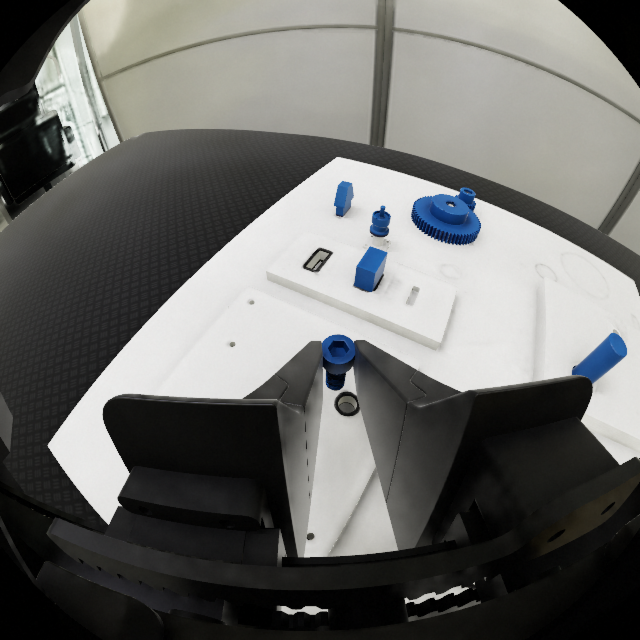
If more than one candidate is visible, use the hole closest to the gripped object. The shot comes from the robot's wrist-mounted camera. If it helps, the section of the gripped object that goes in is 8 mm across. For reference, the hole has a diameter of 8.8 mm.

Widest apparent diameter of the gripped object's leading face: 19 px
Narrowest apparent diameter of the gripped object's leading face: 17 px
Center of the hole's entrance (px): (347, 403)
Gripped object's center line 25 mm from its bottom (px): (338, 352)
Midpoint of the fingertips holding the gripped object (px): (333, 354)
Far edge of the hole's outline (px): (348, 395)
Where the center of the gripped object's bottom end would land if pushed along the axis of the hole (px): (333, 396)
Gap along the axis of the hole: 15.0 mm
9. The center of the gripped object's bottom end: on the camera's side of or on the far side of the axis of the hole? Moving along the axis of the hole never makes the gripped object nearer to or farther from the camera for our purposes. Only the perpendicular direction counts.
Far side
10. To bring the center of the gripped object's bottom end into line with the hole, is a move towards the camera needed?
Yes
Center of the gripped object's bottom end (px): (334, 382)
